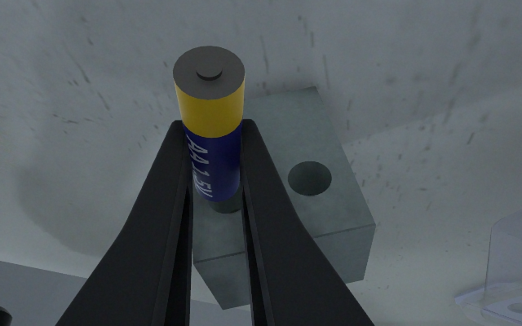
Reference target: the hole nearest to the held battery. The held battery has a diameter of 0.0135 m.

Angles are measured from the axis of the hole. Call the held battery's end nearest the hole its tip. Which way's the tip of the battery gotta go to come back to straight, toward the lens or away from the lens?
Toward

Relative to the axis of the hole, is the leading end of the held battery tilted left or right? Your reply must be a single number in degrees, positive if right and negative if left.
-7

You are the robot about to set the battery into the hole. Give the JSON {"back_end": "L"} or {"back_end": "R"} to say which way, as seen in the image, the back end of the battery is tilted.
{"back_end": "R"}

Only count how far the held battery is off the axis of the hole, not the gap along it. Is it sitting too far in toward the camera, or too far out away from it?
Too far in toward the camera
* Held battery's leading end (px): (217, 181)
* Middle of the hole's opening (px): (229, 194)
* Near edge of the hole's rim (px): (235, 212)
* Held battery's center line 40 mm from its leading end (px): (211, 99)
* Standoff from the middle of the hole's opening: 10.4 mm
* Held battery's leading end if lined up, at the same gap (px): (222, 175)
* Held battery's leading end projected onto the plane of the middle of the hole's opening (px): (224, 200)
